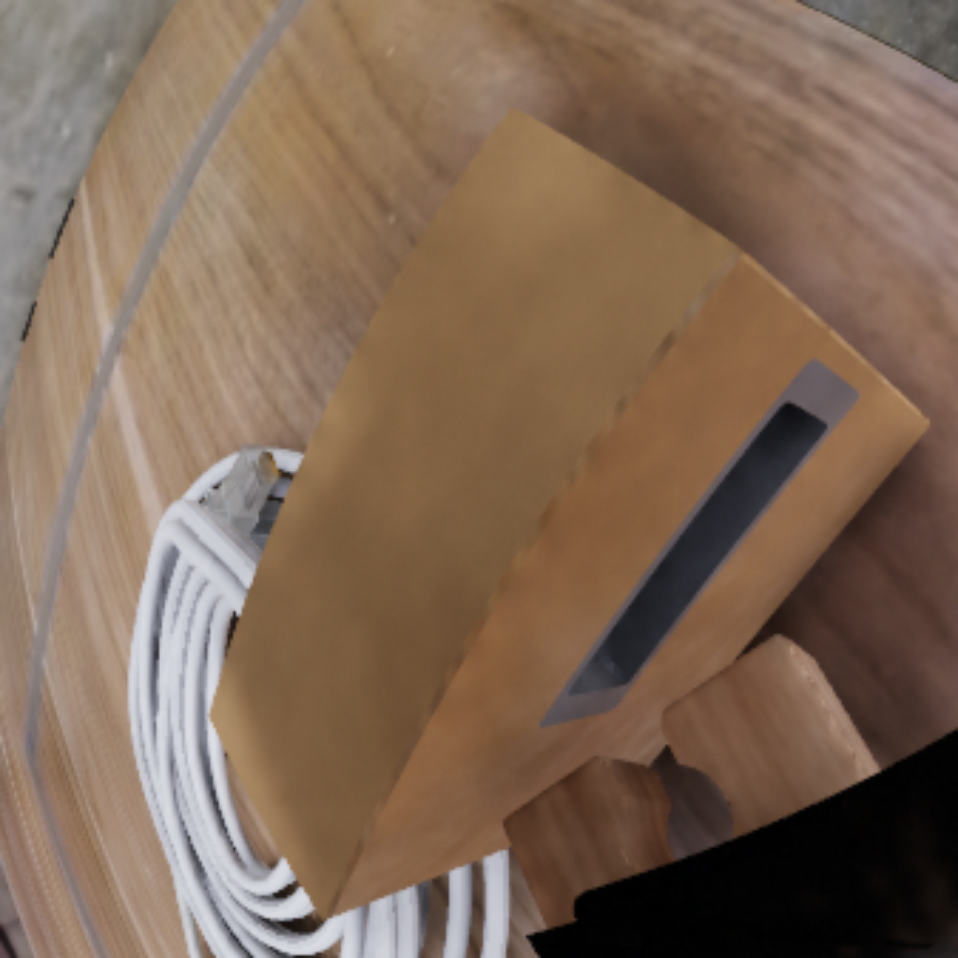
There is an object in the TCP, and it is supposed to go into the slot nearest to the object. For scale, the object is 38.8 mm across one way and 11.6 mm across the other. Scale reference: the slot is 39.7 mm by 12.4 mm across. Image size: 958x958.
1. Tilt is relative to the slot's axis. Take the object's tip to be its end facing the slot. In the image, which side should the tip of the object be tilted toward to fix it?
Left
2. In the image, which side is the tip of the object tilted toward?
Right
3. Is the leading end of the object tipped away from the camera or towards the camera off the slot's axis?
away
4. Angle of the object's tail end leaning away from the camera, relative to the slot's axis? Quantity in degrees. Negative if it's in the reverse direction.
-6
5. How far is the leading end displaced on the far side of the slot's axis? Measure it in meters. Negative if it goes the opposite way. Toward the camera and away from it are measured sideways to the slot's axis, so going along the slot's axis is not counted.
0.0060
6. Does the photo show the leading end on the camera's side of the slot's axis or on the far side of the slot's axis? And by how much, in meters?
far side, 0.0060 m
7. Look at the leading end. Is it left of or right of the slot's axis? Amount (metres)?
left, 0.0167 m
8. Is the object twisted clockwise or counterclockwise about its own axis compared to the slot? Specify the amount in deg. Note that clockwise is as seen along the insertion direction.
clockwise, 14°
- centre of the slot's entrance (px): (694, 559)
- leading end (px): (651, 738)
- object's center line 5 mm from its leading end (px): (670, 777)
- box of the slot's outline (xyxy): [564, 399, 830, 696]
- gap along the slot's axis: 0.0094 m
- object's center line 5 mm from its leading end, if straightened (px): (681, 770)
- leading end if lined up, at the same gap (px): (753, 618)
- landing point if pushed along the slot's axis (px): (599, 679)
